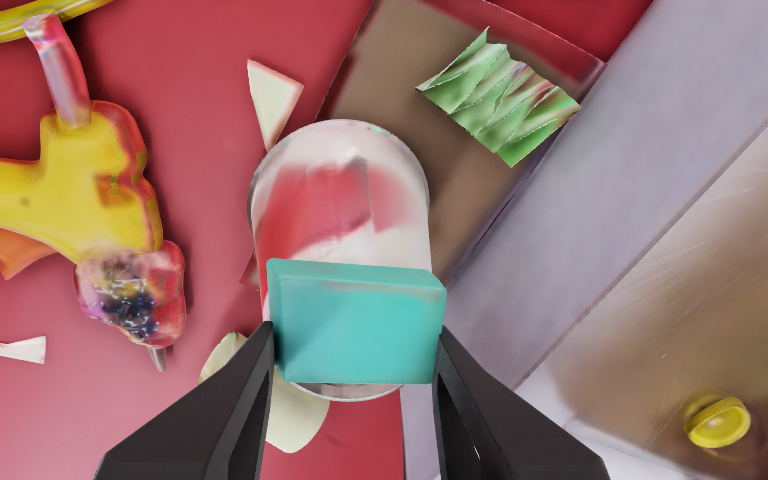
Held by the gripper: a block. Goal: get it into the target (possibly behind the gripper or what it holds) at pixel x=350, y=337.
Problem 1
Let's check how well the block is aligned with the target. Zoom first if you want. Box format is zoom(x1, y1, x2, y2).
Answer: zoom(160, 120, 510, 470)
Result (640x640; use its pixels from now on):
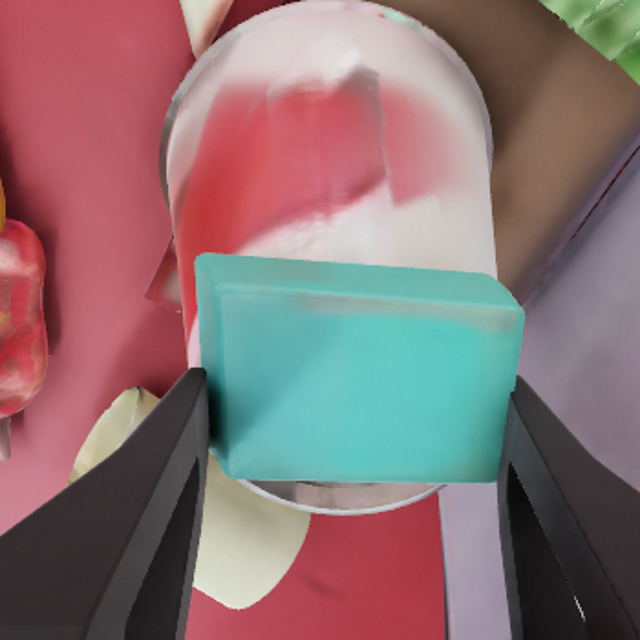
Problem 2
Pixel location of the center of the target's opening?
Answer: (347, 398)
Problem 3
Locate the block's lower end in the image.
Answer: (346, 356)
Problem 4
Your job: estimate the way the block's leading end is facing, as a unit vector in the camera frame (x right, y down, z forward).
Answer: [-0.05, -0.55, 0.83]
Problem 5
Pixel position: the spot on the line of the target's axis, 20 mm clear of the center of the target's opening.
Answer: (346, 482)
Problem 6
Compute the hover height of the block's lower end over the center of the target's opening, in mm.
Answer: 4 mm
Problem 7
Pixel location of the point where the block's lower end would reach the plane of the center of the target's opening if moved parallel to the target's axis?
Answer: (346, 342)
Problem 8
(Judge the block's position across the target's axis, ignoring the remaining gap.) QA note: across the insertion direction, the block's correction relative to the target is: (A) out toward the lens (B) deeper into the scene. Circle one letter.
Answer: B
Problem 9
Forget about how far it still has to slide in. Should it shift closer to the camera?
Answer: No
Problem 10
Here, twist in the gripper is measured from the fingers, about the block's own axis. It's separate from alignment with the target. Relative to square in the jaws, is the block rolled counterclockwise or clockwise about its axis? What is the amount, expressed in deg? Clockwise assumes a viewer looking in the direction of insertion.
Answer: counterclockwise, 0.3°
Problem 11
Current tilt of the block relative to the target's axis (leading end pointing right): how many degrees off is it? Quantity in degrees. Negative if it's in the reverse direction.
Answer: -0.6
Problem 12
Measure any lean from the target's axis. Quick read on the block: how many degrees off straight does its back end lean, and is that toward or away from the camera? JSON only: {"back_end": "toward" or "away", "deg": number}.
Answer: {"back_end": "away", "deg": 2.6}
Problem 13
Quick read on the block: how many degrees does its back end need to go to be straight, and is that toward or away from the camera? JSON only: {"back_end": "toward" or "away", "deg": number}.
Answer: {"back_end": "toward", "deg": 2.6}
